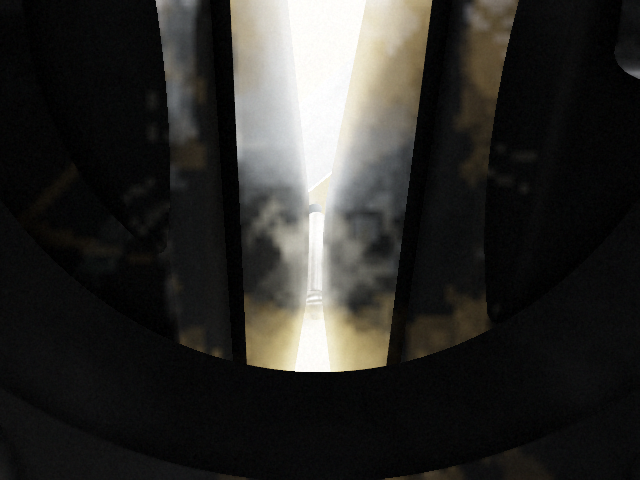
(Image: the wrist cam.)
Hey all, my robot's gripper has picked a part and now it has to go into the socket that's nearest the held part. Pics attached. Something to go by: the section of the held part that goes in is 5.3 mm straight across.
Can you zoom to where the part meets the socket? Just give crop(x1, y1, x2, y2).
crop(260, 190, 400, 330)
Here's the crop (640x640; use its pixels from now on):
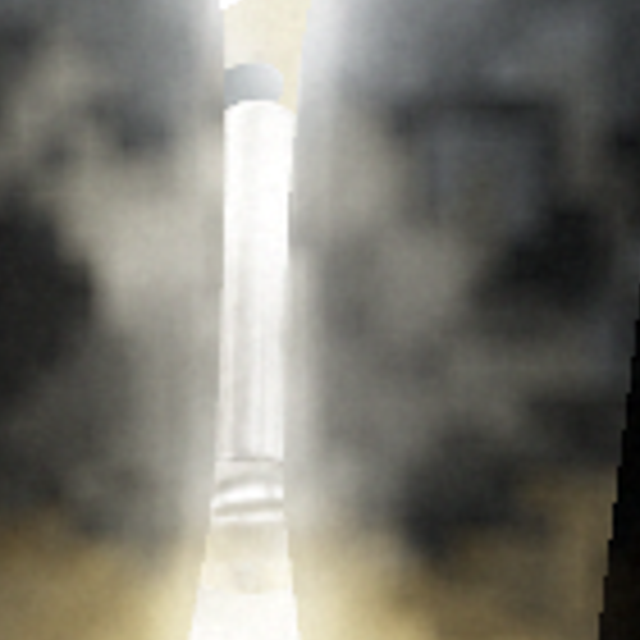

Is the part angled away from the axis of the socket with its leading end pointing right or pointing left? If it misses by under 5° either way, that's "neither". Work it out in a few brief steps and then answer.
Leading end at (258, 122)
20 mm back along its center line: (250, 413)
If it were straight, that would be at (414, 382)
The difference has a component of 156.7 px left
At about 18.44 px/mm, that's 156.7 / 18.44 = 8.5 mm
Its rear end leans asin(8.5 / 20) = 25° that way, so its leading end points right
Answer: right

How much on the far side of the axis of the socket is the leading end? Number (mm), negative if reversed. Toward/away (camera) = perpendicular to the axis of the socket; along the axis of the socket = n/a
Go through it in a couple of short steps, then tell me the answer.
Leading end at (258, 122), socket at (232, 103)
Gap along the axis ≈ 2.0 mm
Pushed straight in, it lands at (244, 99)
Its miss has a component of 3.4 px farther from the camera
Scale that way ≈ 9.56 px/mm
Offset = 3.4 / 9.56 = 0.4 mm
Answer: 0.4

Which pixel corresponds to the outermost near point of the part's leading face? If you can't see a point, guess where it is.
(245, 95)

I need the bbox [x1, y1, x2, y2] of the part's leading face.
[214, 94, 302, 149]

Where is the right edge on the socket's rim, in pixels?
(281, 73)

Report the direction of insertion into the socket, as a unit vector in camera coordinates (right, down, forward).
[-0.43, -0.74, 0.52]

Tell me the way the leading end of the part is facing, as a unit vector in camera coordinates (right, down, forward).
[0.02, -0.82, 0.57]

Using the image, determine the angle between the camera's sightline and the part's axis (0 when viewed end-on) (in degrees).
52
